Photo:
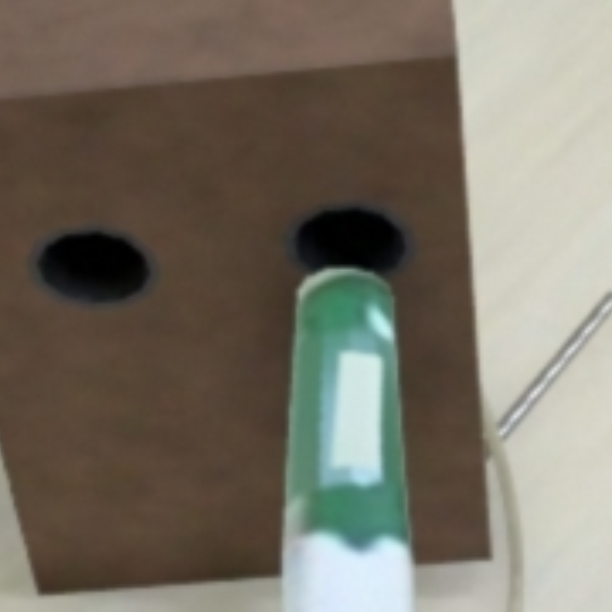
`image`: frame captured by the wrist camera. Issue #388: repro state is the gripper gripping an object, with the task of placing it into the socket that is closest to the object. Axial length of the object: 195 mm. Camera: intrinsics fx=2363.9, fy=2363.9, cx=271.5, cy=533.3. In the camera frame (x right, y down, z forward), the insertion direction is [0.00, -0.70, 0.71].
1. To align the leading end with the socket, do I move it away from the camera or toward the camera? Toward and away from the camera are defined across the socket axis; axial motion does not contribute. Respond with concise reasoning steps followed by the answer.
Leading end at [345, 294], socket at [349, 245]
Gap along the axis ≈ 6.7 mm
Pushed straight in, it lands at [344, 259]
Its miss has a component of 13.9 px away from the camera
Scale that way ≈ 6.76 px/mm
Offset = 13.9 / 6.76 = 2.1 mm
So: toward
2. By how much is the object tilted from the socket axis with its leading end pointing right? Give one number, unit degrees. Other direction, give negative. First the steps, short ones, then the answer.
Leading end at [345, 294]
30 mm back along its center line: [349, 494]
If it were straight, that would be at [351, 471]
The difference has a component of 3.2 px left
At about 9.3 px/mm, that's 3.2 / 9.3 = 0.3 mm
Its rear end leans asin(0.3 / 30) = 1° that way, so its leading end points right
So: 1
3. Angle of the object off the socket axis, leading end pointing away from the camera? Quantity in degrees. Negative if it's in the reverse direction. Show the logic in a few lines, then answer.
If it were straight, the object would be seen about 39° from end-on
It's seen about 46° from end-on
Its rear end leans 46 - 39 = 7° away from the camera, so its leading end points toward the camera
So: -7
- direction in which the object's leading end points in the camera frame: [0.00, -0.78, 0.62]
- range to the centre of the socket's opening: 28.0 cm
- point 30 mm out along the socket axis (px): [356, 414]
